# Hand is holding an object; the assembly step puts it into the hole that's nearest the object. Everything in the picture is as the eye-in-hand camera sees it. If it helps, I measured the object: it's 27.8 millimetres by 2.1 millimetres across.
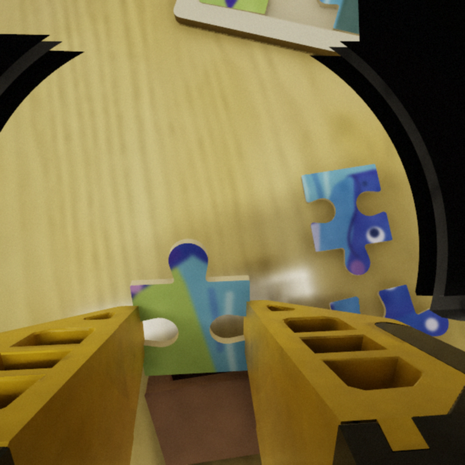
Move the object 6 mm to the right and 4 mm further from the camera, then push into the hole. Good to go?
No. Swing the object's tail end 6 degrees to the left and 6 degrees further from the camera, pivoting on its leading end. Then make that move, and push it straight in.
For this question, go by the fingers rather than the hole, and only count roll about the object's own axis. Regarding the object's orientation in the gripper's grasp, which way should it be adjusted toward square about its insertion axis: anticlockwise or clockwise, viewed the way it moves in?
Anticlockwise
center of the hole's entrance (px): [221, 368]
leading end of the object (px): [197, 370]
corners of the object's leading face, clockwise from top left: [146, 370], [248, 364], [249, 370], [144, 376]
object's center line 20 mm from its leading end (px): [192, 311]
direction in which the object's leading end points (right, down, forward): [0.02, 0.88, 0.47]
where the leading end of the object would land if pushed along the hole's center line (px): [200, 384]
